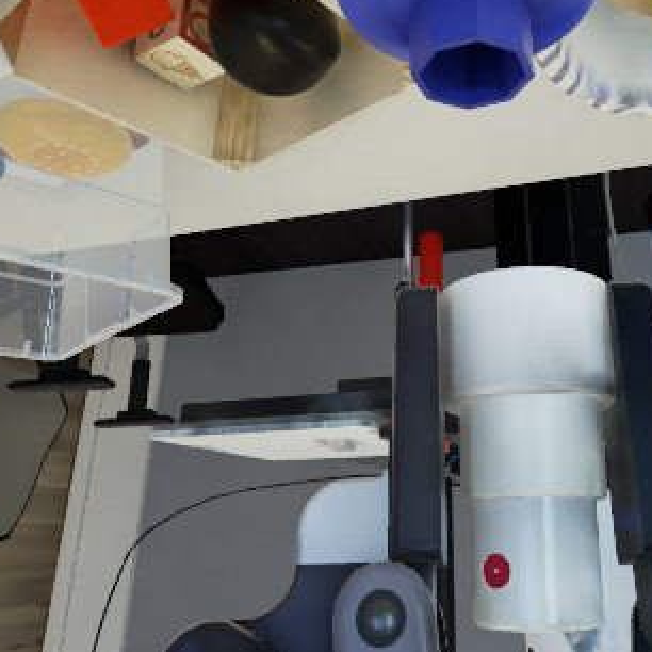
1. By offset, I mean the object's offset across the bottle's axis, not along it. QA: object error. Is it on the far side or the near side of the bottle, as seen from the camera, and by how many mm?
Far side, 4 mm
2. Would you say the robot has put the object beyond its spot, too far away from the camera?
Yes
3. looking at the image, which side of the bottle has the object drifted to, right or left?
right
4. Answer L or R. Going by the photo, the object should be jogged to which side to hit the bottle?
L
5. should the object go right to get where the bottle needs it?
no
